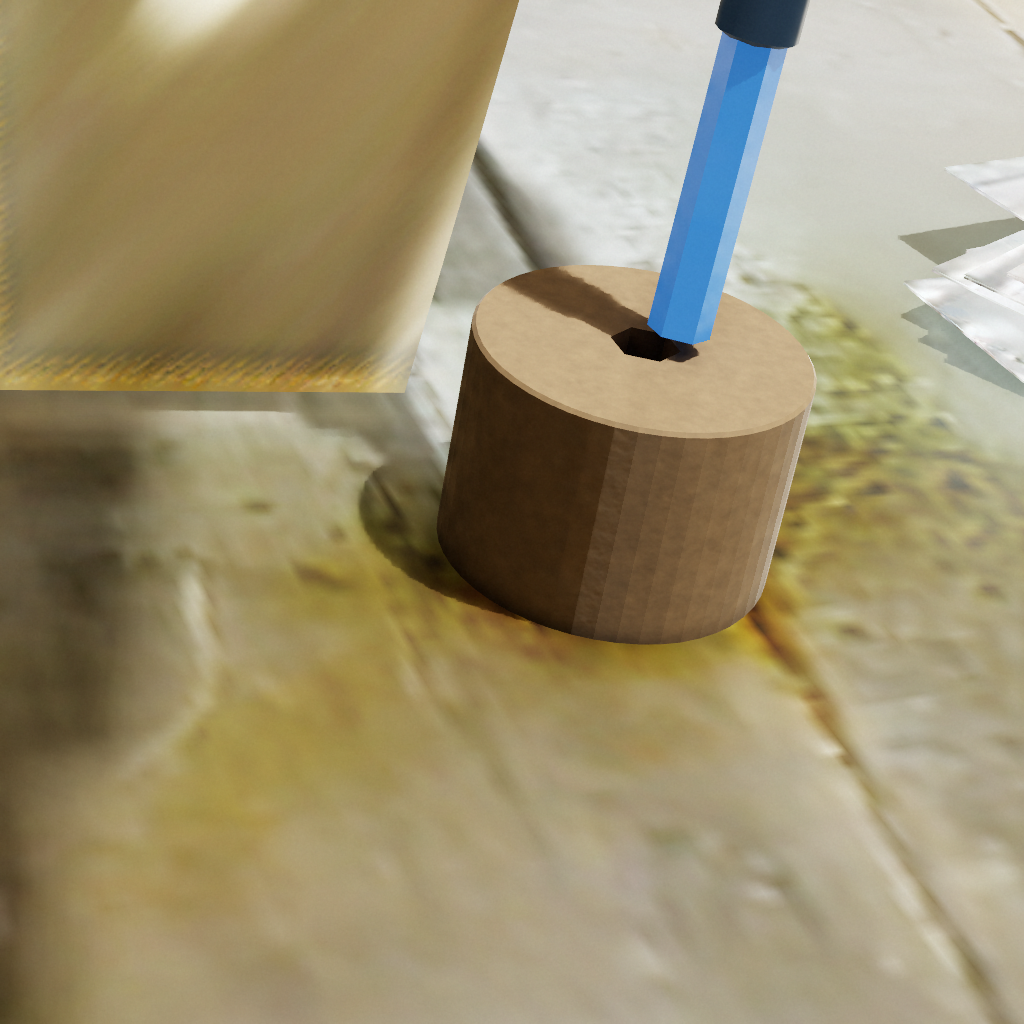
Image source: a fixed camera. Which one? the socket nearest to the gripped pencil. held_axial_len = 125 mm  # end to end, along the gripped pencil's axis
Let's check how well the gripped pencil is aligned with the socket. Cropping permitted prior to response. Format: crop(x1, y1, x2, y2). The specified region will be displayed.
crop(540, 70, 880, 410)
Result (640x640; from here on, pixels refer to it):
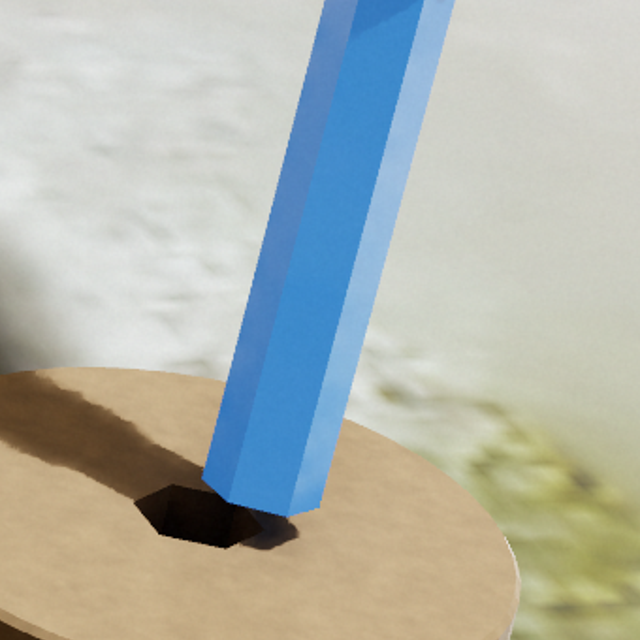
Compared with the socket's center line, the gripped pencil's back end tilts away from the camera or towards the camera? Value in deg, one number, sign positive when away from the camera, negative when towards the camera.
+8
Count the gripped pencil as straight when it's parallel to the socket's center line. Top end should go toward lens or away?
toward
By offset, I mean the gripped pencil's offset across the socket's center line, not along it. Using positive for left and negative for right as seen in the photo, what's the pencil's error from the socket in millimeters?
-4 mm
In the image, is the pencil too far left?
No
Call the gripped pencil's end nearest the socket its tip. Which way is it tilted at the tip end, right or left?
left
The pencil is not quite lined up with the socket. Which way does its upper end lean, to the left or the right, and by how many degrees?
To the right, 2°
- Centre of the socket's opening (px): [198, 516]
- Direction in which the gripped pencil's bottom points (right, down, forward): [-0.22, 0.89, 0.39]
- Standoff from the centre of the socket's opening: 3 mm
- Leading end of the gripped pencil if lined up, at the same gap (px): [205, 484]
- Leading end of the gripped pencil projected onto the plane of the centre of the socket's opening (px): [253, 525]
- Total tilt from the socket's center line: 8°
